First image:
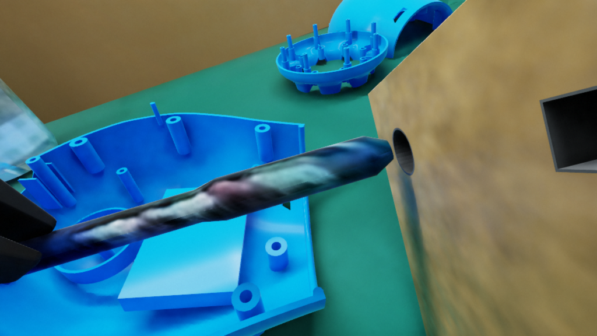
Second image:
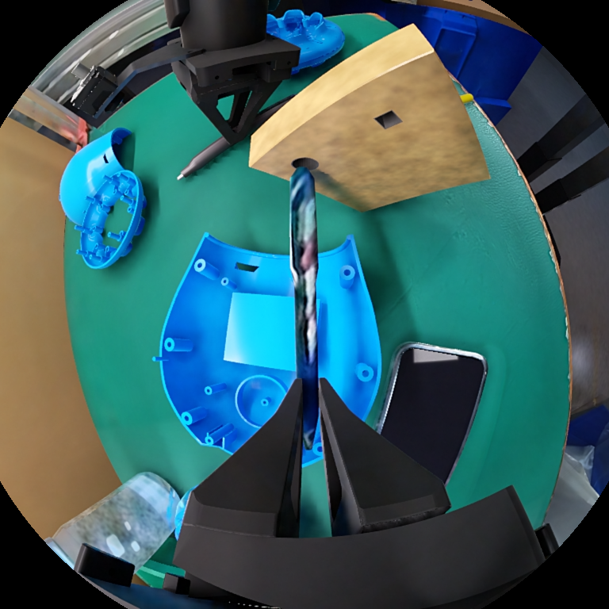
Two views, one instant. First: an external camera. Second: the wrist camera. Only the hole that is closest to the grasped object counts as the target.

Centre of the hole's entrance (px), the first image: [402, 151]
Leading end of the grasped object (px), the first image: [389, 149]
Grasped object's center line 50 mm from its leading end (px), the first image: [224, 198]
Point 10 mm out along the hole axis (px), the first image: [368, 160]
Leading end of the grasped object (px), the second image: [302, 168]
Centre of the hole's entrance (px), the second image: [305, 164]
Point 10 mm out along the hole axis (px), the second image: [305, 180]
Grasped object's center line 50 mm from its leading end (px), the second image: [304, 266]
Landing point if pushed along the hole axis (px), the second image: [302, 163]
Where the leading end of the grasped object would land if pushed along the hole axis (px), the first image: [400, 146]
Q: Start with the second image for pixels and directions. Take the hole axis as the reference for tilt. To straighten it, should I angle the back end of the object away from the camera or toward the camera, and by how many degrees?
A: Toward the camera, 4.0 degrees
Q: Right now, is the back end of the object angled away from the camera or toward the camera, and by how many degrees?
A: Away from the camera, 4.0 degrees
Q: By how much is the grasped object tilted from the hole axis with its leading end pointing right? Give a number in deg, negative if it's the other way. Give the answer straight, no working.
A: +0.2
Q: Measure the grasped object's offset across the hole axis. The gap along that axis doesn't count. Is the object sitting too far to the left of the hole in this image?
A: Yes
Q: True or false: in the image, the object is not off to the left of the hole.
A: False
